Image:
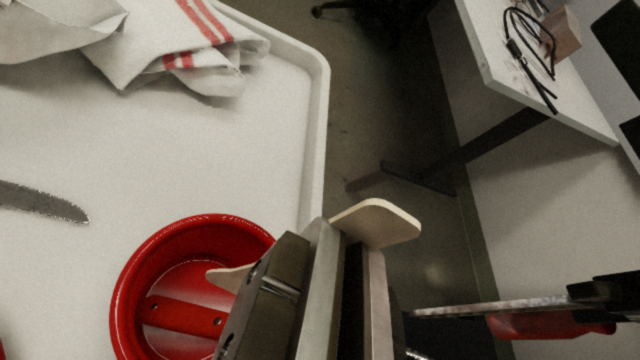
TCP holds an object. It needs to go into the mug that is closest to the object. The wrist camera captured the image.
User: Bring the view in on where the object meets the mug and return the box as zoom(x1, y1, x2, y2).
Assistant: zoom(40, 0, 400, 360)
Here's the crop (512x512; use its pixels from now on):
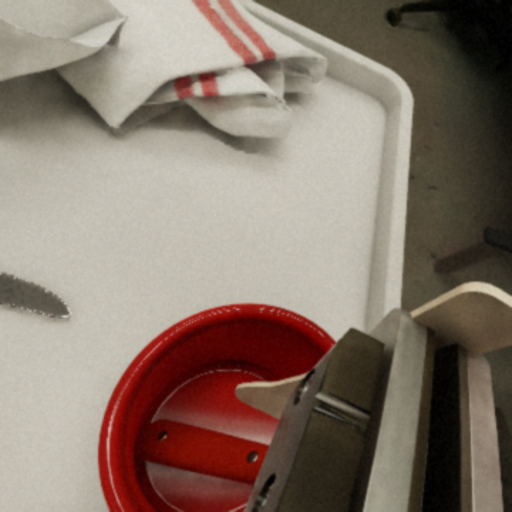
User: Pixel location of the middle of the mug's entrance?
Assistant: (249, 421)
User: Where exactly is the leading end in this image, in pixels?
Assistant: (267, 412)
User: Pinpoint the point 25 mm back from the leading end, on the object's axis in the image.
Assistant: (285, 404)
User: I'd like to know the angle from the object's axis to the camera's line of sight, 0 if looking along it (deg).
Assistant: 13
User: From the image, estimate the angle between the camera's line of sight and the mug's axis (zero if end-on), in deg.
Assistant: 11
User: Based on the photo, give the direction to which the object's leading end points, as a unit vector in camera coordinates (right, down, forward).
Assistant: [-0.48, 0.40, 0.78]
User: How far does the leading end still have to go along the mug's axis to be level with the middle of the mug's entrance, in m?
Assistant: Can't tell exactly when looking along the axis: roughly 0.0000 to 0.0150 m. A side view would settle it.
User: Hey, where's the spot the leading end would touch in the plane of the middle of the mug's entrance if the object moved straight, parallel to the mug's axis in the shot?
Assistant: (265, 413)
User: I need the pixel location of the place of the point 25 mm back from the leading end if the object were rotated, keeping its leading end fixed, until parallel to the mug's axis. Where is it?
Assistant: (285, 401)
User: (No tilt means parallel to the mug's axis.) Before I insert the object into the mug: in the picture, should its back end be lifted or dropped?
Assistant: Lifted
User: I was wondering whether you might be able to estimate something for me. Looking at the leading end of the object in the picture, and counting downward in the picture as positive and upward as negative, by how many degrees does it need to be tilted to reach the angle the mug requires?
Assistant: +2°
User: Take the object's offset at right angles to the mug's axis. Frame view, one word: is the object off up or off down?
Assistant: up
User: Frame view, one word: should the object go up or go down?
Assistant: down
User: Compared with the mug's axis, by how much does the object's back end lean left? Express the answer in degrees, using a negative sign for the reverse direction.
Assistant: -1
